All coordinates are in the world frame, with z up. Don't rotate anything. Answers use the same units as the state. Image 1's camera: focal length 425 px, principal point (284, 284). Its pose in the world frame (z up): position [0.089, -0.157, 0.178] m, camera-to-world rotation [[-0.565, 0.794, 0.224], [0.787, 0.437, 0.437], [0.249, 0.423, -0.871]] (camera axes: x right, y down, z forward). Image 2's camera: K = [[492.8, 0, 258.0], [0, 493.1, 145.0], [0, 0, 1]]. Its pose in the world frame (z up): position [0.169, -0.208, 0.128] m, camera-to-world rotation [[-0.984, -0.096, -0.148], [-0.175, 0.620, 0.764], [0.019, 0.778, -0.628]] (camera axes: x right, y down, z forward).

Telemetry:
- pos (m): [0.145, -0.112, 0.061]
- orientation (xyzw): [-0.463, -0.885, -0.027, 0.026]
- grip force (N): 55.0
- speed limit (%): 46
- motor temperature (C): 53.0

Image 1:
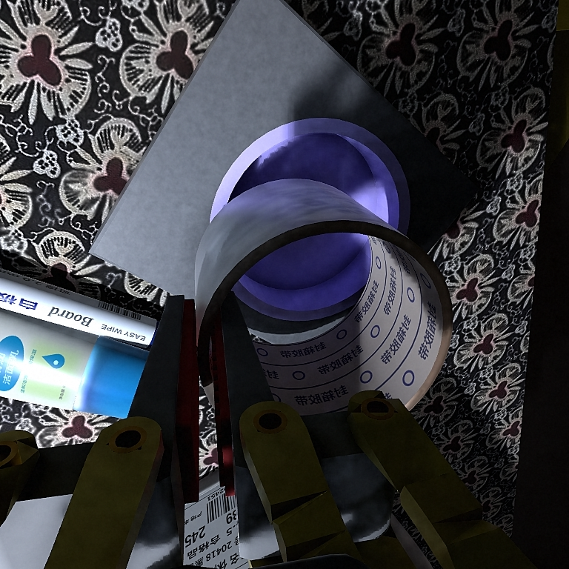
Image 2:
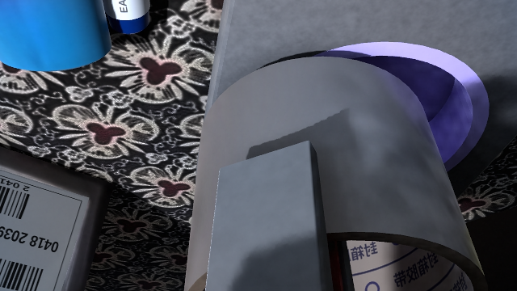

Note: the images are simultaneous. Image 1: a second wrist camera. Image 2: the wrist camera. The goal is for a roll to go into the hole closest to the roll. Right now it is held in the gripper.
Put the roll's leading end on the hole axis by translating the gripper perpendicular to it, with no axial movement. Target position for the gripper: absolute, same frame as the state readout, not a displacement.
[0.125, -0.110, 0.061]
